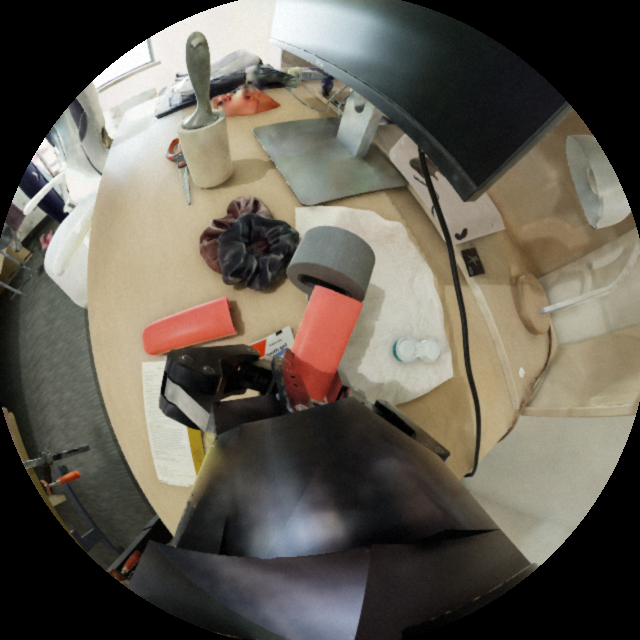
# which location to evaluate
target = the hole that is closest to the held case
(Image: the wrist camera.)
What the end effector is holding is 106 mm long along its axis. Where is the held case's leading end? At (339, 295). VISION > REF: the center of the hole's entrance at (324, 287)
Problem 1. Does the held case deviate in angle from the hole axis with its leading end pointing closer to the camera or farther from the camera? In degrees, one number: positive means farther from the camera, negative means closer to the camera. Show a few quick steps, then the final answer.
If it were straight, the held case would be seen about 67° from end-on
It's seen about 73° from end-on
Its tail end leans 73 - 67 = 6° farther from the camera, so its leading end points closer to the camera
So: -6
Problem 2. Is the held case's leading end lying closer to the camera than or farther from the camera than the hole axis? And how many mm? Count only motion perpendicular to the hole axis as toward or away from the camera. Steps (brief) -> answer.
Leading end at (339, 295), hole at (324, 287)
Gap along the axis ≈ 4.6 mm
Pushed straight in, it lands at (340, 290)
Its miss has a component of 2.1 px closer to the camera
Scale that way ≈ 0.5 px/mm
Offset = 2.1 / 0.5 = 4.2 mm
So: 4.2 mm closer
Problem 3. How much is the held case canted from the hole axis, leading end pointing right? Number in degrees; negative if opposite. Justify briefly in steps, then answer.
Leading end at (339, 295)
50 mm back along its center line: (316, 354)
If it were straight, that would be at (317, 354)
The difference has a component of 1.6 px left
At about 1.32 px/mm, that's 1.6 / 1.32 = 1.2 mm
Its tail end leans asin(1.2 / 50) = 1° that way, so its leading end points right
So: 1
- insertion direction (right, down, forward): [0.34, -0.90, 0.27]
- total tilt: 6 degrees
